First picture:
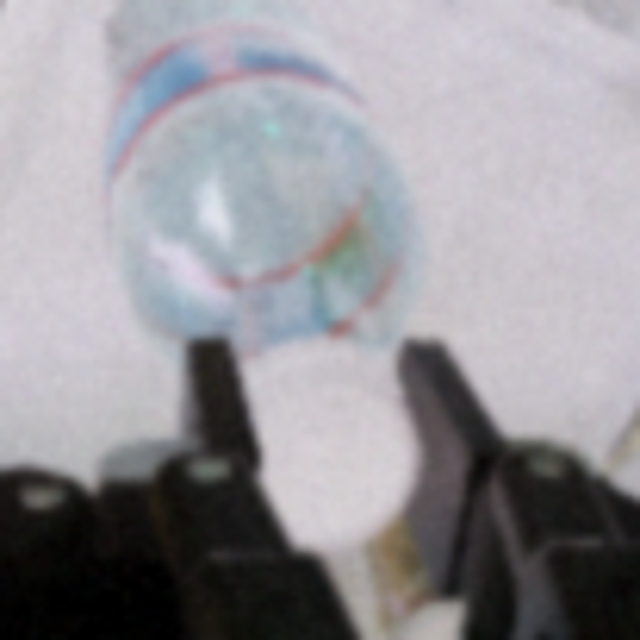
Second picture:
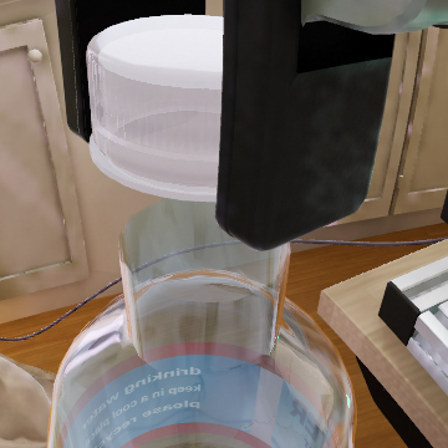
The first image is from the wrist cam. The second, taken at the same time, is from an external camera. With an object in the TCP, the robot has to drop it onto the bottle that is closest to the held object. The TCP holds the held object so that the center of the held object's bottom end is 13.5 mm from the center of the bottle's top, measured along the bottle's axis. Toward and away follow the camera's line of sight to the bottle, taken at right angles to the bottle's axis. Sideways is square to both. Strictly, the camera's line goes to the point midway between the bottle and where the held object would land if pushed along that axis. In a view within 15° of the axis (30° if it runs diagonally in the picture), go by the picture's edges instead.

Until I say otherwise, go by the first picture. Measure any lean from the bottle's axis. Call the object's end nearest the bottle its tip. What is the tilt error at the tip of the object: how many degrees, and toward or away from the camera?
5.8° away from the camera

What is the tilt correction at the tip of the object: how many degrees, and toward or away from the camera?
5.8° toward the camera

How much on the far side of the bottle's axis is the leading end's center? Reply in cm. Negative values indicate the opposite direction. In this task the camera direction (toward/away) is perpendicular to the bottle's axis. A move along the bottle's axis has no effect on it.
-0.29

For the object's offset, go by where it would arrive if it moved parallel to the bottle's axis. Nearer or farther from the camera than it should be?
nearer
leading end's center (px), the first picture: [311, 423]
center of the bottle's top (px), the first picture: [313, 385]
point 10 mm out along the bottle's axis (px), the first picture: [324, 421]
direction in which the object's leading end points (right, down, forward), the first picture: [0.06, -0.31, 0.95]
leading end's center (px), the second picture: [197, 146]
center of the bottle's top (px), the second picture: [203, 241]
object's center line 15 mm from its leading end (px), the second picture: [196, 38]
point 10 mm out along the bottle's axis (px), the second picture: [202, 183]
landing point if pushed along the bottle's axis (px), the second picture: [200, 226]
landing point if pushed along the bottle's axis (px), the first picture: [297, 374]
